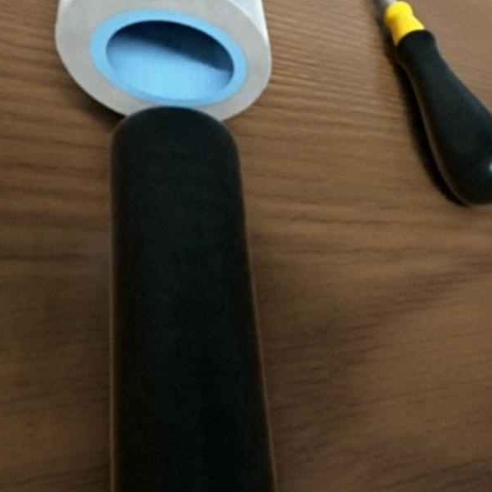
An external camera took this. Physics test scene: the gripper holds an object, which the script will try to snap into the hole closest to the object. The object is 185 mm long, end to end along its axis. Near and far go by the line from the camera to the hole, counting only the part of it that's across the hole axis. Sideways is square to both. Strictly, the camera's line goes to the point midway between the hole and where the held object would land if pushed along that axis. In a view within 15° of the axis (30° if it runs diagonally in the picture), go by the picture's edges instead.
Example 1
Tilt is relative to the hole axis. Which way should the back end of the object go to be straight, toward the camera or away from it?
Away from the camera, by 6°.
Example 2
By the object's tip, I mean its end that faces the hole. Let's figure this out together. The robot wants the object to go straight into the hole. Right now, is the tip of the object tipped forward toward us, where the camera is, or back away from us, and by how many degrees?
Back away from us, 6 degrees.
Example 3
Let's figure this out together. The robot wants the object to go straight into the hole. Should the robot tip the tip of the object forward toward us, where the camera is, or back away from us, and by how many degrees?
Forward toward us, 6 degrees.
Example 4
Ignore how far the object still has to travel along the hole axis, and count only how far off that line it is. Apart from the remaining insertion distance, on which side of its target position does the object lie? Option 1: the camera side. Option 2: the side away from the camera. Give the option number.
2
